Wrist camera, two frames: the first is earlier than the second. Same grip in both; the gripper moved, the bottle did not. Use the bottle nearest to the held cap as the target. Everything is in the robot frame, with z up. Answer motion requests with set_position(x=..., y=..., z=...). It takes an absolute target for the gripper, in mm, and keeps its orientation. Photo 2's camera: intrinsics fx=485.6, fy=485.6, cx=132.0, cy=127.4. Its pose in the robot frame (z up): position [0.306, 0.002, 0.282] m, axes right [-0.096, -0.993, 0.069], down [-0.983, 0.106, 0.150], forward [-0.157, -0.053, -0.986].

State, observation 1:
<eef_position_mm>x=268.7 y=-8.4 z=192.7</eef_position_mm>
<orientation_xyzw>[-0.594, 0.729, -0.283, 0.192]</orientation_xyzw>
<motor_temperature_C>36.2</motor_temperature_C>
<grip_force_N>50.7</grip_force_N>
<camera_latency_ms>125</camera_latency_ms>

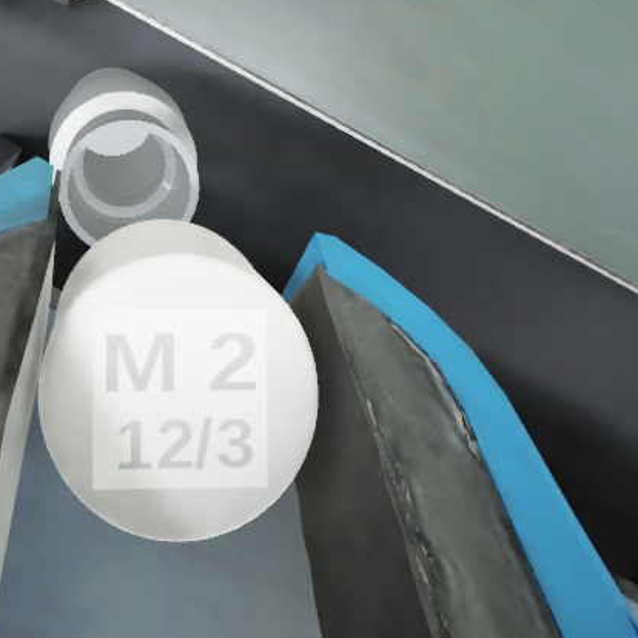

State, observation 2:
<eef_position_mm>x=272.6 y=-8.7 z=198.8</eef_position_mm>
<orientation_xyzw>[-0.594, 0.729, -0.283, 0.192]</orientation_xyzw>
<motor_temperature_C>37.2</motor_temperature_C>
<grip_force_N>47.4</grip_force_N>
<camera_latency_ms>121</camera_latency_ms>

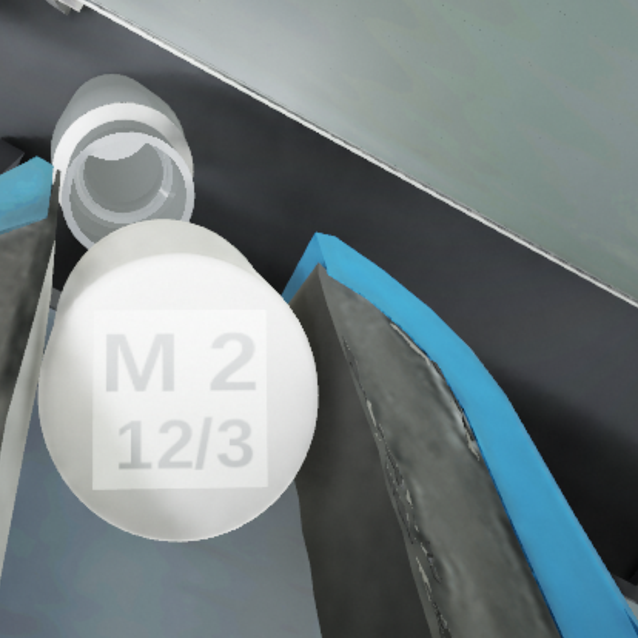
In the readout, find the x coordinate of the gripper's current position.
272.6 mm
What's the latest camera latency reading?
121 ms
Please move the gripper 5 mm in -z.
set_position(x=272.6, y=-8.7, z=193.8)
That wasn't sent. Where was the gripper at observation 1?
x=268.7 y=-8.4 z=192.7
